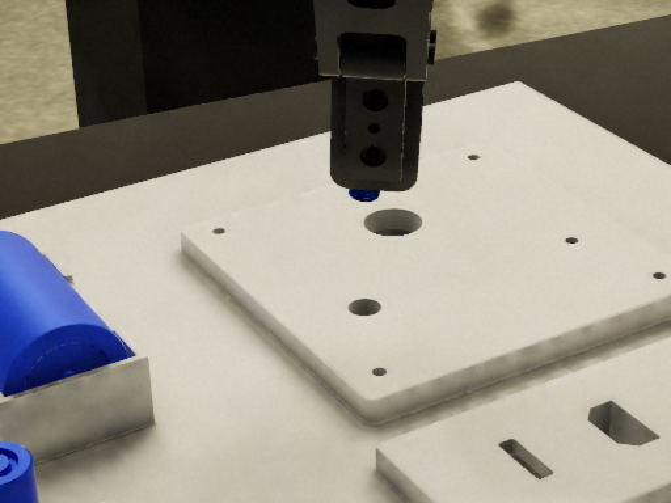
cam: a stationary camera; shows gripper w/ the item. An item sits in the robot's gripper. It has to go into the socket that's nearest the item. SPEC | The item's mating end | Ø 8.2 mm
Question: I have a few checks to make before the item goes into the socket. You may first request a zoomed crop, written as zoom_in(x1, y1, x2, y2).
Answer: zoom_in(280, 160, 460, 340)
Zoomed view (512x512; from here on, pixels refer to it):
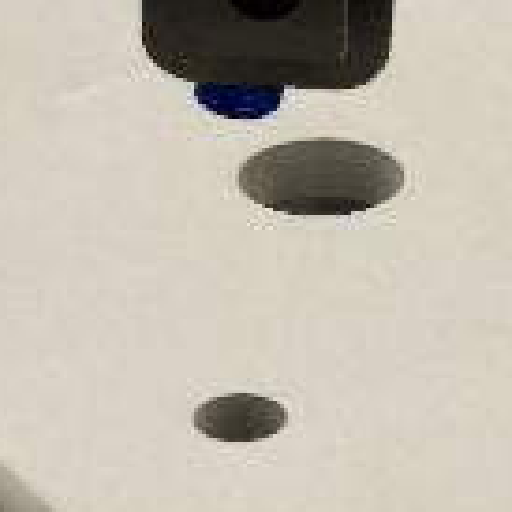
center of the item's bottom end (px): [237, 96]
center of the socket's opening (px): [240, 416]
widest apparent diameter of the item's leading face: 91 px
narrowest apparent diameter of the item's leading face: 50 px
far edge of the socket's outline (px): [239, 393]
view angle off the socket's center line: 59°
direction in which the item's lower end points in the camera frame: [-0.14, 0.80, 0.58]
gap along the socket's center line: 33.7 mm
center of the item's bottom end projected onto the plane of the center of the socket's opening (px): [244, 412]
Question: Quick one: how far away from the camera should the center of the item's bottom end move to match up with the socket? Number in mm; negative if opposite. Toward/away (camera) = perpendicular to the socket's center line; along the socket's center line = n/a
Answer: -0.9
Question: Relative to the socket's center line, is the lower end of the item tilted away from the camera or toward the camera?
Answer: away
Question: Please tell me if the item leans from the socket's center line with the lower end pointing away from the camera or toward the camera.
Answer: away
